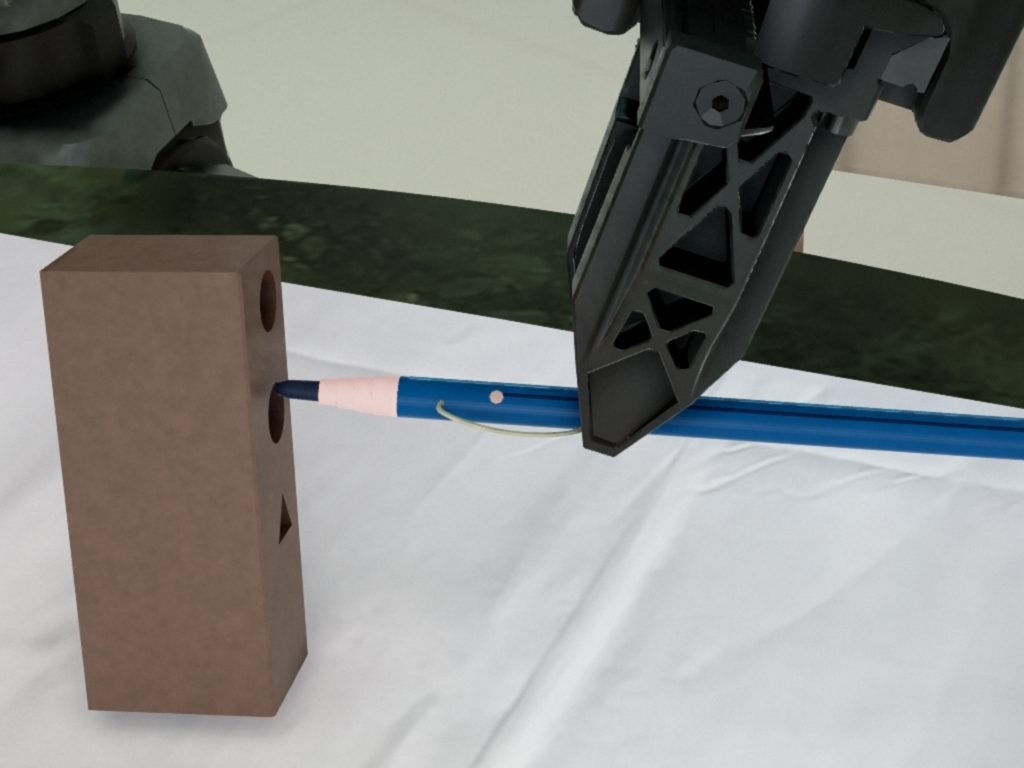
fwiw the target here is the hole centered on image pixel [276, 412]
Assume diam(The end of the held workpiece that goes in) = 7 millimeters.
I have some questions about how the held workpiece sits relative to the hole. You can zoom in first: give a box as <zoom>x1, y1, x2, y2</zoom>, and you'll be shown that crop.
<zoom>150, 250, 420, 520</zoom>
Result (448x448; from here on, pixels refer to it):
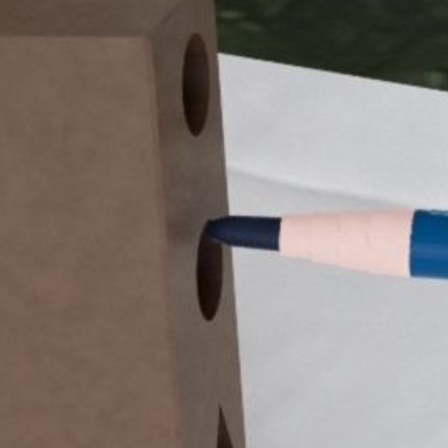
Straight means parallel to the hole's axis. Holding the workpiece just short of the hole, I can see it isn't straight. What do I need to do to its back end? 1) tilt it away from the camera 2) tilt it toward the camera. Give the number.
2
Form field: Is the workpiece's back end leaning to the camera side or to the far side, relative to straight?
The back end leans 5° to the far side.
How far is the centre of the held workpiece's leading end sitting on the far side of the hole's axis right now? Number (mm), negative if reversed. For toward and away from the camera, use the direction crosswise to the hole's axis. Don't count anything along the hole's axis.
-6.3
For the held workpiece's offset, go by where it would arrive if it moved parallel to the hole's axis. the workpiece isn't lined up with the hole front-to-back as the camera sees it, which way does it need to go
back, away from the camera
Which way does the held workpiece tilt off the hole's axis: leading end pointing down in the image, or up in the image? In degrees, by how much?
3° up
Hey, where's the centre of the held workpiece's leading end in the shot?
(205, 229)
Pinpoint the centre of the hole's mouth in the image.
(209, 270)
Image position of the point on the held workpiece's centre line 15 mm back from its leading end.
(350, 239)
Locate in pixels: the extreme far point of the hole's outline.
(223, 270)
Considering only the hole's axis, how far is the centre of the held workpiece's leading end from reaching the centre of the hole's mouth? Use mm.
1.1 mm
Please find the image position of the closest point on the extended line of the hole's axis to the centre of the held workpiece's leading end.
(220, 270)
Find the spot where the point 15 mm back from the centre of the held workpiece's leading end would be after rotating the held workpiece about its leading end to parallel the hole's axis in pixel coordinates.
(348, 231)
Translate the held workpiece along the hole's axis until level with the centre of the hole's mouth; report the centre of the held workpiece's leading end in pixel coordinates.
(194, 228)
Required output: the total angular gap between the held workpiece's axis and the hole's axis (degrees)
6
